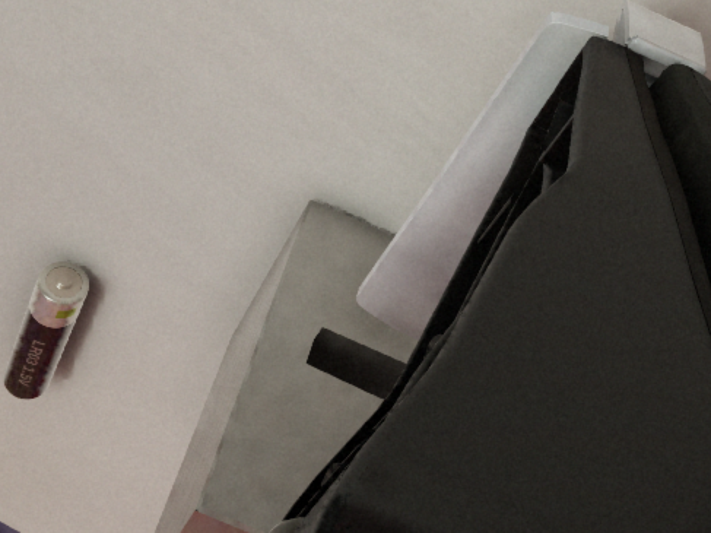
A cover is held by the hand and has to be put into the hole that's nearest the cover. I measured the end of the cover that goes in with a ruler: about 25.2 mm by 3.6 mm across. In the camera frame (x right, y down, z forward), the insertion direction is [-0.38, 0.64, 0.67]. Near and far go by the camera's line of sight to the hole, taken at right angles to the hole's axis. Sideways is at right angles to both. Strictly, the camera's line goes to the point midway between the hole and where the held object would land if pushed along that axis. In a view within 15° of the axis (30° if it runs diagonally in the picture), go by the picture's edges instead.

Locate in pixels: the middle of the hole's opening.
(394, 381)
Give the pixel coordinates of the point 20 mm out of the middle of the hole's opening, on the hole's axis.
(446, 318)
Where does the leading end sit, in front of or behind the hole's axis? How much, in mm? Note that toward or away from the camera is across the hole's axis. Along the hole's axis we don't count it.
8.2 mm in front
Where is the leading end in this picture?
(429, 337)
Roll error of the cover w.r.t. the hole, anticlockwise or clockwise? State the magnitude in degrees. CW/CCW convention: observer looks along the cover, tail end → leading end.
2° anticlockwise
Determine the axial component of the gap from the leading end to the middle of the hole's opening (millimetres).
24.0
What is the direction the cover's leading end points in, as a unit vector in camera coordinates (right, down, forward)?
[-0.36, 0.61, 0.71]
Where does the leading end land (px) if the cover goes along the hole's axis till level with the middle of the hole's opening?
(367, 413)
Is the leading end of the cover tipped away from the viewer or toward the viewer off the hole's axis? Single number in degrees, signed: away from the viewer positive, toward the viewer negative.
3
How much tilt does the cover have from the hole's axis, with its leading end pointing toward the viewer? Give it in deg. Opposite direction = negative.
-3
